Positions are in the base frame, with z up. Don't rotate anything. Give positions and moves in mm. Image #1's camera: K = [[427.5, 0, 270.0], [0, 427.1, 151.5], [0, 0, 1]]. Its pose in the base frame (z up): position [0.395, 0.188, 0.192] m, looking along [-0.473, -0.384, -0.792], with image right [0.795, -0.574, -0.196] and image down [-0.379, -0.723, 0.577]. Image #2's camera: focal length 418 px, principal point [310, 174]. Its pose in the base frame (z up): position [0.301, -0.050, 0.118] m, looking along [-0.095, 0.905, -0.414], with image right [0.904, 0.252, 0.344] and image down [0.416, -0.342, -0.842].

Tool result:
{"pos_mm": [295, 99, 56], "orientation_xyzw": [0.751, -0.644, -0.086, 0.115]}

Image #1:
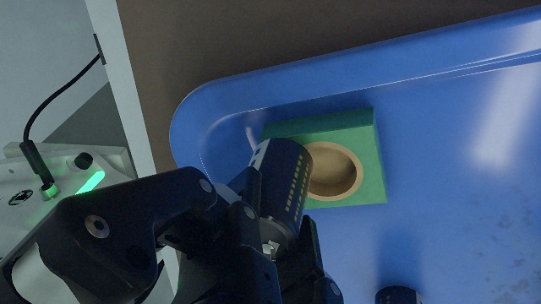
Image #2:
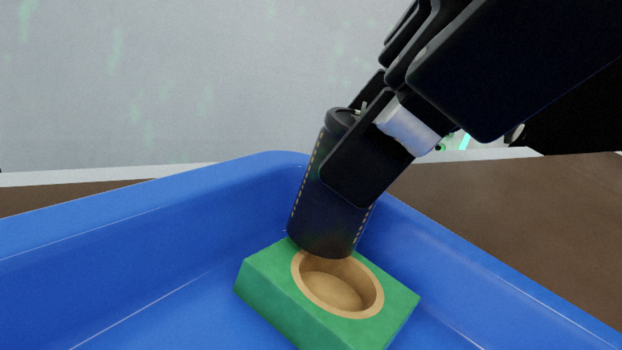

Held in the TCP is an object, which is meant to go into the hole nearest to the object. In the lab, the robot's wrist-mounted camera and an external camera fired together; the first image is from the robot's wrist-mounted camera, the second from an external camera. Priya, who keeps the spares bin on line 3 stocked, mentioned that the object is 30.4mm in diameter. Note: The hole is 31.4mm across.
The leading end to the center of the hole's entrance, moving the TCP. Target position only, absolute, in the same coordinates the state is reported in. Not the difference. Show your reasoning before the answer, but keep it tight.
Now at [295, 99, 56]
Move by [13, -17, -3]
x: 295 + 13 = 308
y: 99 - 17 = 82
z: 56 - 3 = 53
=> [308, 82, 53]
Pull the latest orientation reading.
[0.751, -0.644, -0.086, 0.115]
